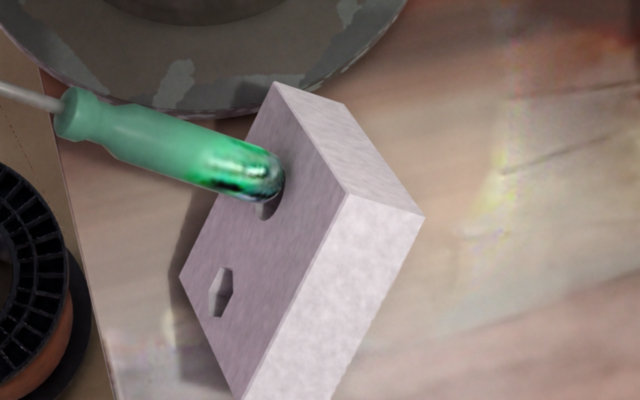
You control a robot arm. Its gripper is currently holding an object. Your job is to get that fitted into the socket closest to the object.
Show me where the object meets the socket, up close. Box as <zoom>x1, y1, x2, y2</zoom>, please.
<zoom>90, 40, 380, 330</zoom>
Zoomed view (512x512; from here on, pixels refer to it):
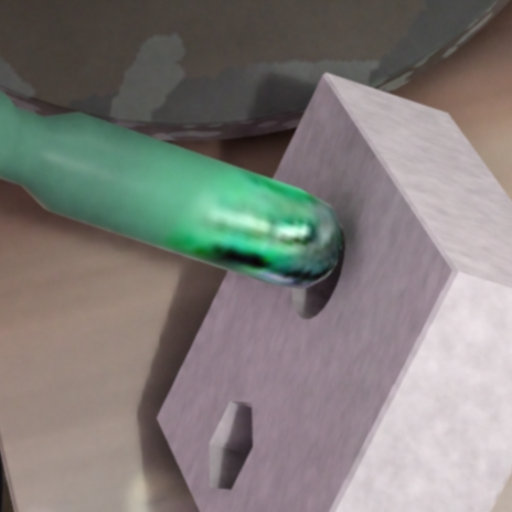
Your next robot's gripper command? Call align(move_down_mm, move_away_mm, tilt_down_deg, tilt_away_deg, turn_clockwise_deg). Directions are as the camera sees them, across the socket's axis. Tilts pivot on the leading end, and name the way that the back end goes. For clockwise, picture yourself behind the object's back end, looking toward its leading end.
align(3.1, 5.3, 1, 3, 0)
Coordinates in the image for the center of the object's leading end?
x=326, y=250
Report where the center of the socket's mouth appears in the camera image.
x=318, y=268
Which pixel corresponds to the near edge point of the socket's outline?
x=340, y=275
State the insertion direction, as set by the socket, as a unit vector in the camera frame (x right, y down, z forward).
[0.85, 0.26, 0.45]
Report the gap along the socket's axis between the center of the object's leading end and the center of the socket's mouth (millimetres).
2.1 mm
